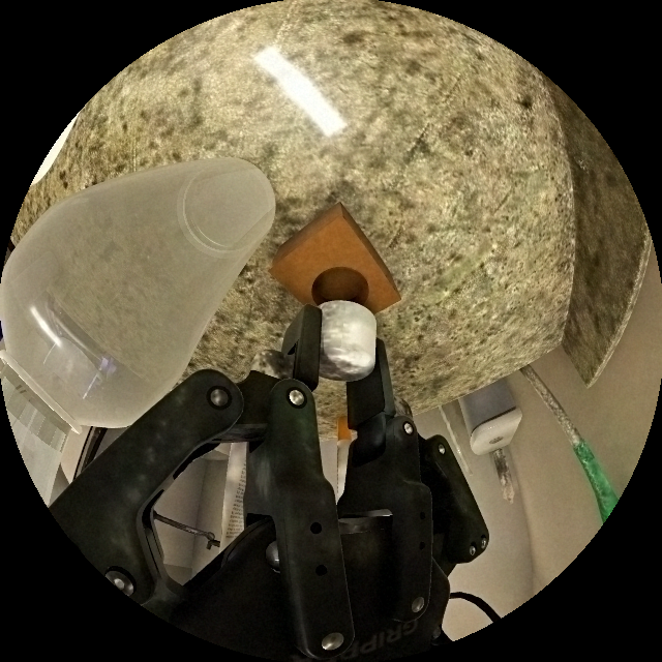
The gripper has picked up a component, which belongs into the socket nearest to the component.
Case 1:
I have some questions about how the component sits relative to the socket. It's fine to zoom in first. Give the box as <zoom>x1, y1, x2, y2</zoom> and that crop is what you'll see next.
<zoom>240, 210, 420, 390</zoom>
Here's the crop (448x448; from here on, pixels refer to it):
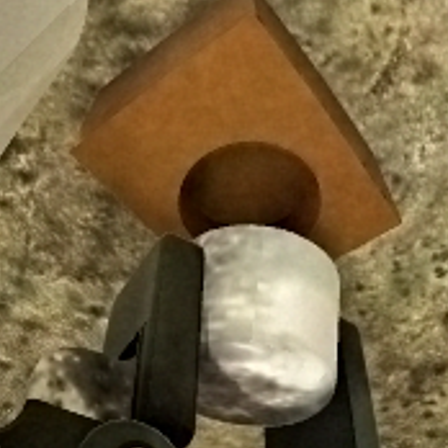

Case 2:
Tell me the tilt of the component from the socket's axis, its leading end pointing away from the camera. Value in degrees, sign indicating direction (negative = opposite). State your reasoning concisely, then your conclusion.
Leading end at (256, 280)
20 mm back along its center line: (243, 383)
If it were straight, that would be at (262, 368)
The difference has a component of 16.5 px away from the camera
At about 4.16 px/mm, that's 16.5 / 4.16 = 4.0 mm
Its tail end leans asin(4.0 / 20) = 12° that way, so its leading end points toward the camera
Answer: -12

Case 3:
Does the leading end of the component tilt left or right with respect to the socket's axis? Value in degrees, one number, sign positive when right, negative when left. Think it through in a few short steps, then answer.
Leading end at (256, 280)
20 mm back along its center line: (243, 383)
If it were straight, that would be at (262, 368)
The difference has a component of 19.8 px left
At about 6.57 px/mm, that's 19.8 / 6.57 = 3.0 mm
Its tail end leans asin(3.0 / 20) = 9° that way, so its leading end points right
Answer: 9

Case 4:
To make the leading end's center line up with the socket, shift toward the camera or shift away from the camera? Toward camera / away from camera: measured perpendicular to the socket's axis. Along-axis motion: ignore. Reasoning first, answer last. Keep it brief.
Leading end at (256, 280), socket at (250, 204)
Gap along the axis ≈ 29.9 mm
Pushed straight in, it lands at (250, 190)
Its miss has a component of 14.8 px toward the camera
Scale that way ≈ 3.86 px/mm
Offset = 14.8 / 3.86 = 3.8 mm
Answer: Away
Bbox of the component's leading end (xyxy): [176, 225, 338, 325]
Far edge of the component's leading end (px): (261, 325)
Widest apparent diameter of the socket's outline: 143 px
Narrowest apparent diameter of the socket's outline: 118 px
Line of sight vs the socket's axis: 33 deg
